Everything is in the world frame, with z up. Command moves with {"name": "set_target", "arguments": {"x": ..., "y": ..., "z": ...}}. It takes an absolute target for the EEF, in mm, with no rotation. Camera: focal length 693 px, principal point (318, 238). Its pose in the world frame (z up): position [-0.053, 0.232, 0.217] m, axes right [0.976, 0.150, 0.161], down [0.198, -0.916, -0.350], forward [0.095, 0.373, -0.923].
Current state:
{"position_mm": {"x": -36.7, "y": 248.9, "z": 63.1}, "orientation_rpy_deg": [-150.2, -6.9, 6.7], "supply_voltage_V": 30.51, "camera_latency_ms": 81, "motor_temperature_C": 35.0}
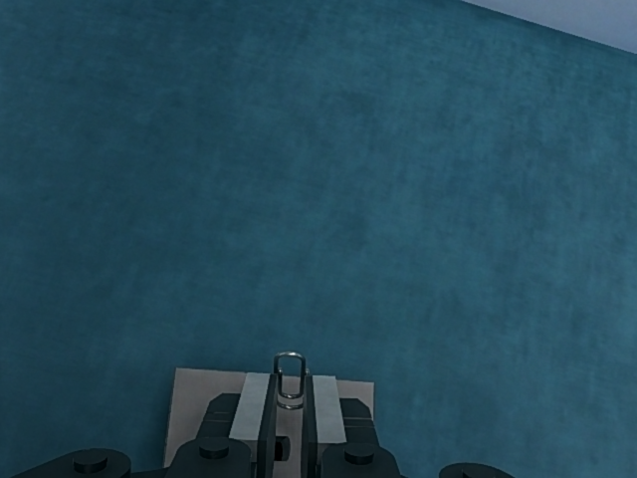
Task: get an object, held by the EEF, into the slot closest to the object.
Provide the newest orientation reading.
[-150.2, -6.9, 6.7]
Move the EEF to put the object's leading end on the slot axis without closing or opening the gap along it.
{"name": "set_target", "arguments": {"x": -41.1, "y": 239.1, "z": 63.1}}
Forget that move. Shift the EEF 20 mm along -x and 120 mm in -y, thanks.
{"name": "set_target", "arguments": {"x": -56.7, "y": 128.9, "z": 63.1}}
